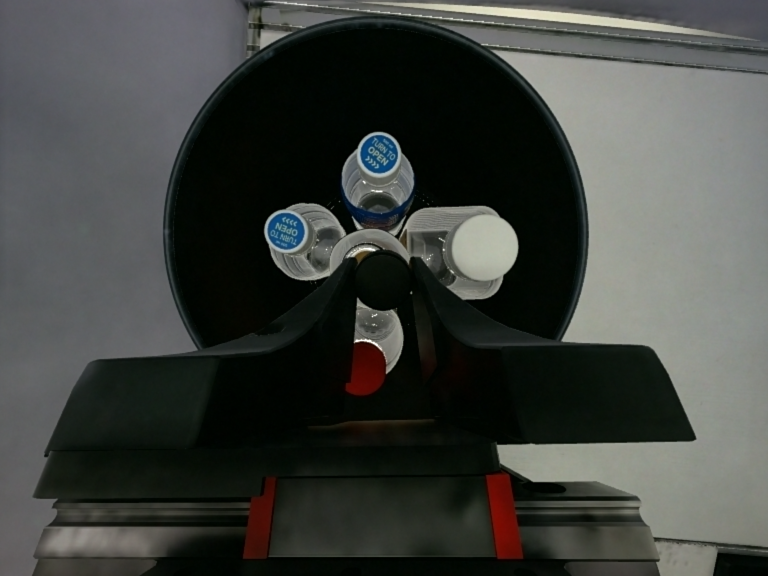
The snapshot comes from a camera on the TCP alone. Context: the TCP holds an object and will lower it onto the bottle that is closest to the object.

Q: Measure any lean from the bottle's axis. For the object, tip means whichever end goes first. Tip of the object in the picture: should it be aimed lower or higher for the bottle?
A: lower
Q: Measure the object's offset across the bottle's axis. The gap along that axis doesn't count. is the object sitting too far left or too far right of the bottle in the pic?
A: too far right
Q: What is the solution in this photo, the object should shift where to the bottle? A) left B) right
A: A
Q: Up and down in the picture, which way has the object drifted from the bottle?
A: Down
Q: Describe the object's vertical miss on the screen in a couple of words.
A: Too far down
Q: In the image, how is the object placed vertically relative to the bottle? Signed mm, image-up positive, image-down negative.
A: -4.8 mm
